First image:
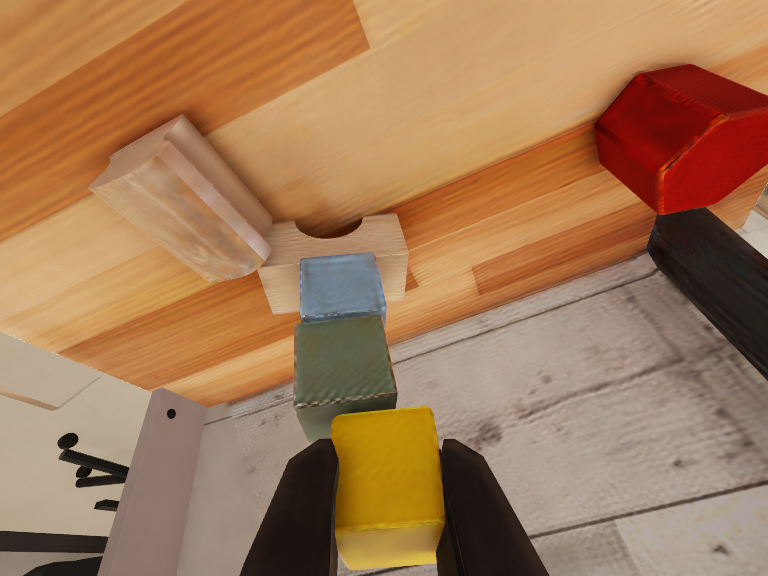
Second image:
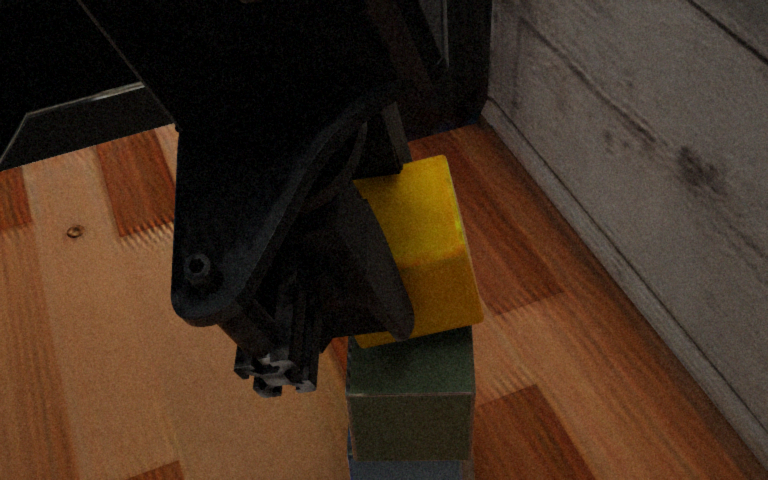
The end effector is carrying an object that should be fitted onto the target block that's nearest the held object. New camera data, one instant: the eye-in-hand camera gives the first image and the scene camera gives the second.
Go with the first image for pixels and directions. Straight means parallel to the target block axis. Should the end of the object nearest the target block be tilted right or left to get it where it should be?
left
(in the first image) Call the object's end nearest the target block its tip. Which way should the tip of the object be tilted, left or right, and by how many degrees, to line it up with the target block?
Left, 7 degrees
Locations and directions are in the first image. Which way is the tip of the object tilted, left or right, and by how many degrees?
Right, 7 degrees
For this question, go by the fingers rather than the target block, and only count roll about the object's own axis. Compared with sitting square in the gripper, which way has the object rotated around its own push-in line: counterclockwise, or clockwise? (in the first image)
It has rotated counterclockwise, by 8 degrees.
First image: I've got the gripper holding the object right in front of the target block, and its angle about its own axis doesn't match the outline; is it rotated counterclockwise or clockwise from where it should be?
It's rotated 7° counterclockwise from where it should be.
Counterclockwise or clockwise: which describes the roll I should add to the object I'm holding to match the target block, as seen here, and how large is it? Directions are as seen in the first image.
Clockwise, 7°.
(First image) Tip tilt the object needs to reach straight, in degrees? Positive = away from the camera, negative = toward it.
-11°
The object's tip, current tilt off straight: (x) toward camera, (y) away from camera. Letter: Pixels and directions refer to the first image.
y
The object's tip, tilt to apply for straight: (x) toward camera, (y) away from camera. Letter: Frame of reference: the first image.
x
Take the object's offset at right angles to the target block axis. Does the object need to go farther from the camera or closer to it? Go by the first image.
Closer to the camera, by 2 mm.
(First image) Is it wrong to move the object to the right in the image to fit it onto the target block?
Yes
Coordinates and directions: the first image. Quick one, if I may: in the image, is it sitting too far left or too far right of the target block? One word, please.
right
